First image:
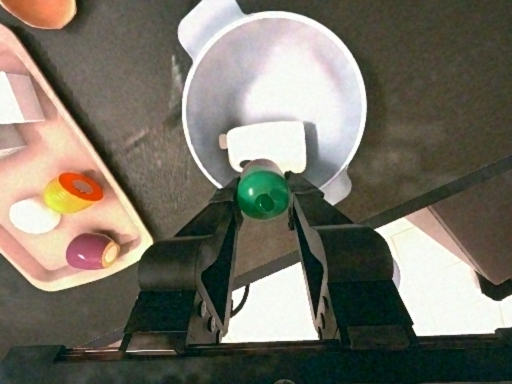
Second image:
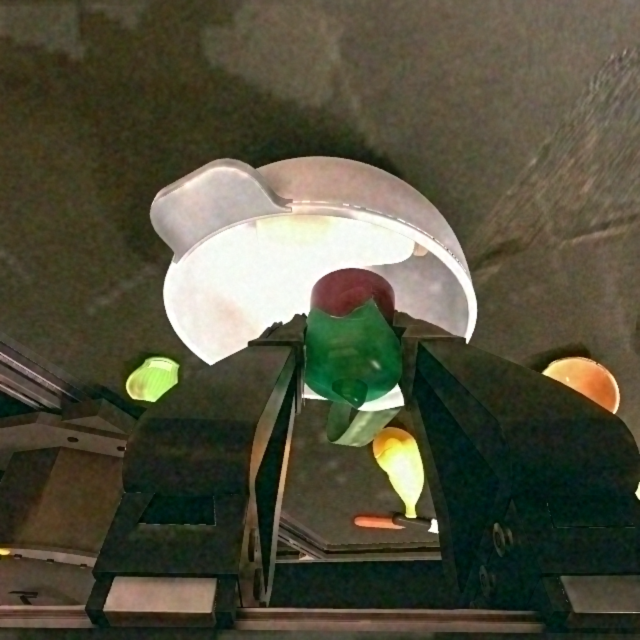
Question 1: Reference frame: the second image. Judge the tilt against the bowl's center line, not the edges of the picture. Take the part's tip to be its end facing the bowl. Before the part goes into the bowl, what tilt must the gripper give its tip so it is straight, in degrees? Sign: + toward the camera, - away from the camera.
+5.3°
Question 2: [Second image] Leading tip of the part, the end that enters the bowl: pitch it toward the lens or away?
Toward the lens
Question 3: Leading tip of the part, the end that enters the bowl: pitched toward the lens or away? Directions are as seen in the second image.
Away
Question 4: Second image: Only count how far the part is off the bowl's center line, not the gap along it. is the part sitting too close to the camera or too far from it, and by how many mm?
too close to the camera, 34.1 mm
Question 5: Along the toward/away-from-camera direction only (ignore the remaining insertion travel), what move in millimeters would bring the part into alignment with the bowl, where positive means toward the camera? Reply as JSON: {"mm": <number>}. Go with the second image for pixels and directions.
{"mm": -34.1}
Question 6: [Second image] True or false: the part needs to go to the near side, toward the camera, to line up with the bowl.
False
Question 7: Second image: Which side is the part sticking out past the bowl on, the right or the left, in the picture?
right
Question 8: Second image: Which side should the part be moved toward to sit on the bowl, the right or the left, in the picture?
left
